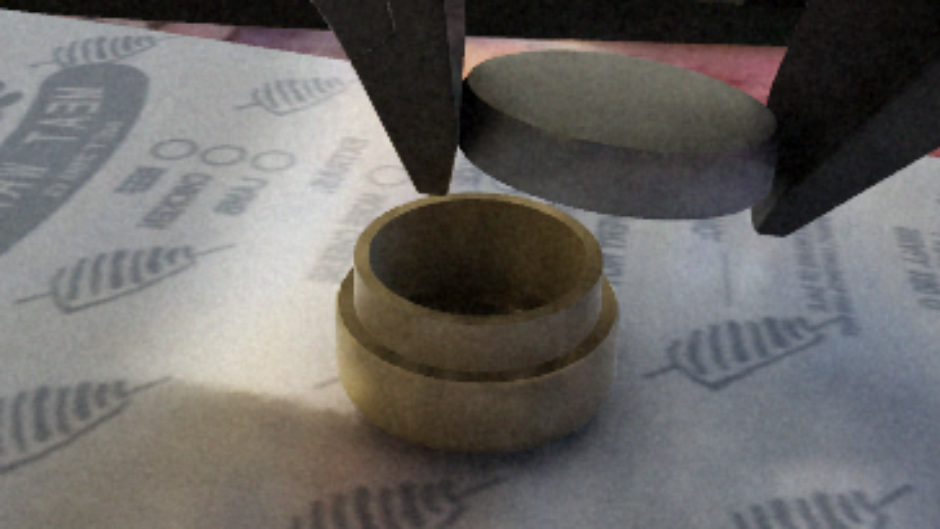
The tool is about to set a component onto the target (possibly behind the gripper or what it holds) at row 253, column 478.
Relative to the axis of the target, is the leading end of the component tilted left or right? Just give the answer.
Left
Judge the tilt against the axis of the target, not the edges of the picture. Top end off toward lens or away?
away
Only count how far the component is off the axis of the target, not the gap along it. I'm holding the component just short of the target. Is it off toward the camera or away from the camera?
It's off toward the camera.
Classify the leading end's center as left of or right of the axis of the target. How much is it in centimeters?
1.7 cm right
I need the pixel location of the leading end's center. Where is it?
(611, 158)
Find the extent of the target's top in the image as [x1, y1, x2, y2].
[352, 191, 602, 325]
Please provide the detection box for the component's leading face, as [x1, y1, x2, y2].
[454, 105, 770, 222]
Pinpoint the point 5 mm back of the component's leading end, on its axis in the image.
(617, 120)
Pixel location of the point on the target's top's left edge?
(353, 246)
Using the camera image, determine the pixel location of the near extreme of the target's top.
(469, 325)
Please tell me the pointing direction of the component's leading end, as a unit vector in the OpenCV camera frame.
[-0.11, 0.96, 0.25]
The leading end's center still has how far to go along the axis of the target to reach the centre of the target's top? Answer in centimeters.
1.9 cm
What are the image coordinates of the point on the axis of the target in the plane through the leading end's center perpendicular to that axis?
(480, 128)
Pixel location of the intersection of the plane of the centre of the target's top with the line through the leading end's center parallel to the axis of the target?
(603, 287)
